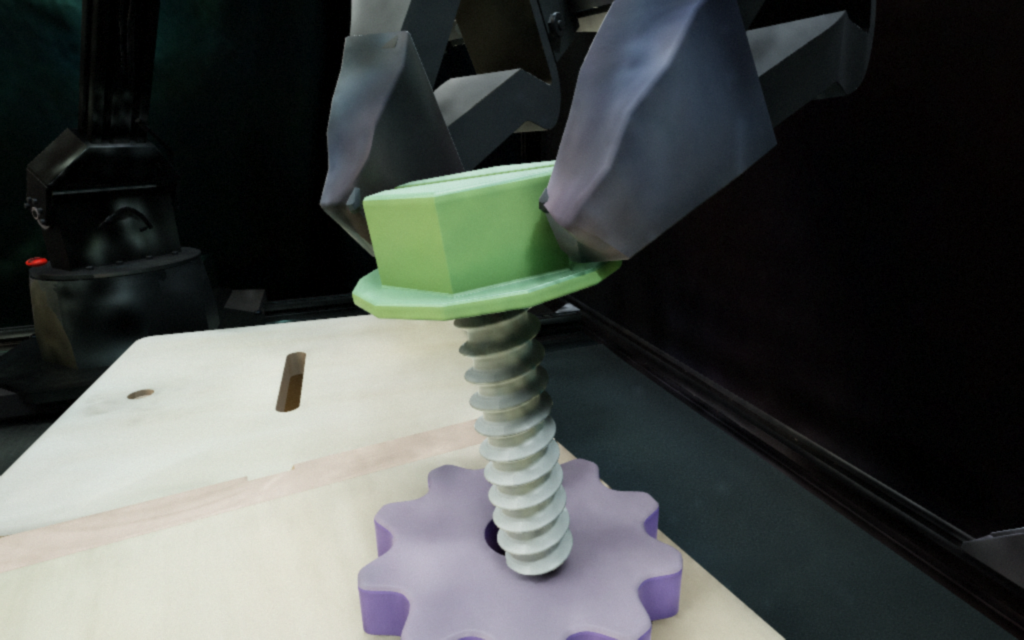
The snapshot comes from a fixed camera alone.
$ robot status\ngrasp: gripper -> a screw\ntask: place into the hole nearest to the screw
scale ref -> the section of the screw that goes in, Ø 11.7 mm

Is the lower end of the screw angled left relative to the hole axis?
No
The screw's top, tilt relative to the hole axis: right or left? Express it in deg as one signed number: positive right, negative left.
-8
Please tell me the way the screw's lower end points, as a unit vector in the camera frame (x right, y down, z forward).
[0.16, 0.93, 0.32]
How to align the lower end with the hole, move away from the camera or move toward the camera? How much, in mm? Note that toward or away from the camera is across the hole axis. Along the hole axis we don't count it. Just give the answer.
Away, 6.8 mm
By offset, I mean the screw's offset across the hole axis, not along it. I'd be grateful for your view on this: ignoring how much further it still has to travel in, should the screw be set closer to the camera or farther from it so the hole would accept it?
farther
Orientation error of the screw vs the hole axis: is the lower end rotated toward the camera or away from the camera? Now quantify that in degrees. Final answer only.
Away, 1°
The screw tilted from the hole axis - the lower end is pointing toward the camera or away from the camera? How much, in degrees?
Away, 1°
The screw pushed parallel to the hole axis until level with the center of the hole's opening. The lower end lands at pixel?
(539, 560)
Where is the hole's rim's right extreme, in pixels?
(555, 532)
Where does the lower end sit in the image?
(539, 553)
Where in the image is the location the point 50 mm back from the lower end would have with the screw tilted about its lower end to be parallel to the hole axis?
(537, 238)
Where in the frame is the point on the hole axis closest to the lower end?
(520, 525)
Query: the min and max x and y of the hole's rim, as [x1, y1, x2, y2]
[484, 510, 555, 556]
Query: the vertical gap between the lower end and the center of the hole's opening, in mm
1.3 mm
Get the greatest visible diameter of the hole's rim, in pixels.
71 px
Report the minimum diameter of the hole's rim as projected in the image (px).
47 px
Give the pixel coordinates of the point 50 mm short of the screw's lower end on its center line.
(485, 243)
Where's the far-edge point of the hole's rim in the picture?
(520, 509)
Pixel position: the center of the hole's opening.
(520, 532)
